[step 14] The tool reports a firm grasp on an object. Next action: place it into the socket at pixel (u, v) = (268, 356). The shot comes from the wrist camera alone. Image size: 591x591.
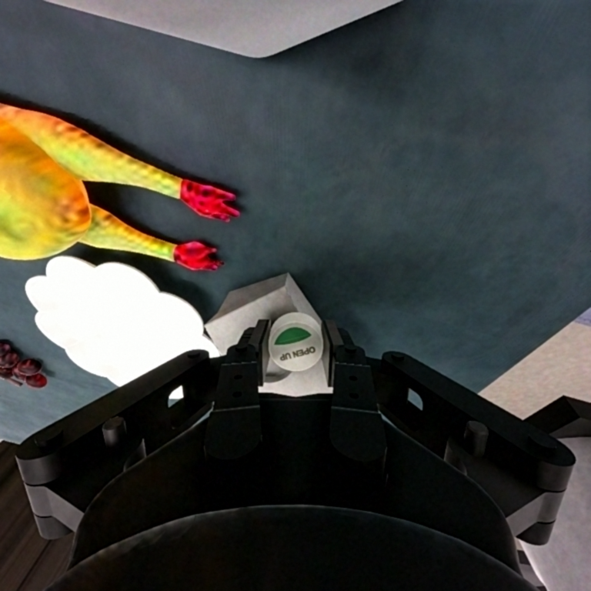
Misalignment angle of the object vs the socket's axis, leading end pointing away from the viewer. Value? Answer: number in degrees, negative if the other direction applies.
-4

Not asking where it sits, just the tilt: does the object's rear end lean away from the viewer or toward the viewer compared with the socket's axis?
away

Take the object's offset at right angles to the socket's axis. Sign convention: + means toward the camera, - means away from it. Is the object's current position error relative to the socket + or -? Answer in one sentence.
The error is +.

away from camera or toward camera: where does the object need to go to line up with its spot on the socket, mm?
away from camera, 17 mm

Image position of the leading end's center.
[295, 336]

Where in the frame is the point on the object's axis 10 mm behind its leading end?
[295, 344]

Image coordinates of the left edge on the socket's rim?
[239, 353]

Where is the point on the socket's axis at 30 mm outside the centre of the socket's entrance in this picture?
[263, 380]

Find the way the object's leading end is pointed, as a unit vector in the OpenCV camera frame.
[0.00, -0.26, 0.96]

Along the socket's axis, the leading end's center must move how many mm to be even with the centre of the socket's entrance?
6 mm

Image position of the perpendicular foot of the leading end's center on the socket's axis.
[267, 360]

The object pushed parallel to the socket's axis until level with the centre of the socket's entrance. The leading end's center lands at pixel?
[295, 333]
